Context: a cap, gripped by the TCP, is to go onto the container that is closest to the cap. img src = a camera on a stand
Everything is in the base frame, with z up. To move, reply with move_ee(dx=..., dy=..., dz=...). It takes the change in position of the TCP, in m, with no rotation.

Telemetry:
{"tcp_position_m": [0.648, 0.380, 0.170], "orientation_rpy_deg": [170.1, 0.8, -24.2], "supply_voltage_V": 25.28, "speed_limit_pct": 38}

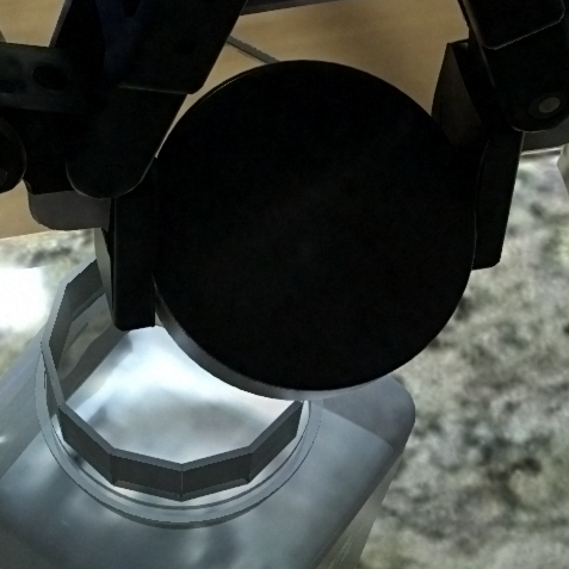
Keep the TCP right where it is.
move_ee(dx=0.000, dy=0.000, dz=0.000)

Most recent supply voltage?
25.28 V
